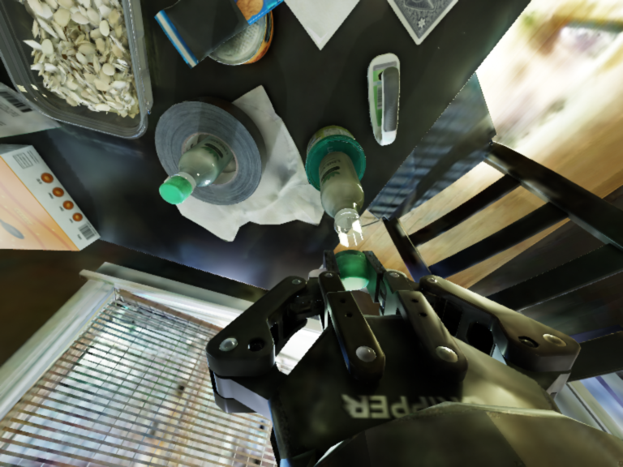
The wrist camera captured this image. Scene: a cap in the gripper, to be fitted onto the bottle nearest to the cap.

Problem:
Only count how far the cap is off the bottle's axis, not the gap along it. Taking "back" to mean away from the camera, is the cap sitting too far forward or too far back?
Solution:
too far forward

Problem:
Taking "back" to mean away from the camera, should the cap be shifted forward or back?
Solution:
back

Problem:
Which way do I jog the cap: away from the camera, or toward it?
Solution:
away

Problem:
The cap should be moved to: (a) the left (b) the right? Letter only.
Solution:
b

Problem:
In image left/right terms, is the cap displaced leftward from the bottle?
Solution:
Yes

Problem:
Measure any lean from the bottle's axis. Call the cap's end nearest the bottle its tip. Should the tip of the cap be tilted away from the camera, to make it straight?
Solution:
Yes

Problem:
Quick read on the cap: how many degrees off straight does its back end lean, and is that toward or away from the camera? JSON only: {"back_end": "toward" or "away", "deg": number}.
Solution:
{"back_end": "away", "deg": 15}

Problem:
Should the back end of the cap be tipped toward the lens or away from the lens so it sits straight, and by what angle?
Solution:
Toward the lens, 15°
